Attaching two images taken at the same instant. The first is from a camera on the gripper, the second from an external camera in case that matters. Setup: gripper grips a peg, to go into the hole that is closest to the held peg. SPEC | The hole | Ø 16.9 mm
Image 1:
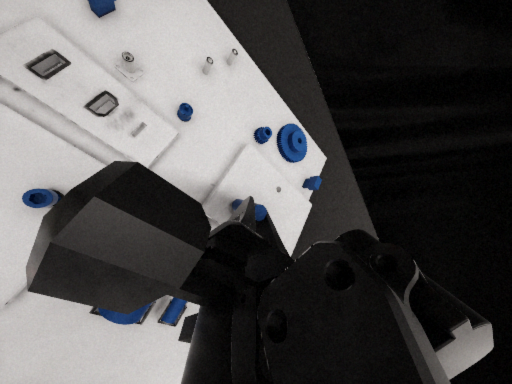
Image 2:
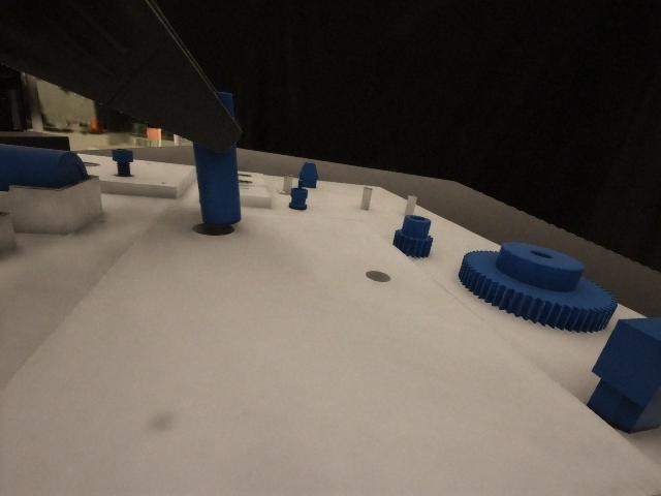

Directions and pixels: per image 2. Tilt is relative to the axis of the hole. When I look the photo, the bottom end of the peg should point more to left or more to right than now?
left
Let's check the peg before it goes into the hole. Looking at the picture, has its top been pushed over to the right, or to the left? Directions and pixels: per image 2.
Left
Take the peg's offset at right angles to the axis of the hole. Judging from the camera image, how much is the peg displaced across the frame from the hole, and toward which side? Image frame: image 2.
3.4 mm toward the right
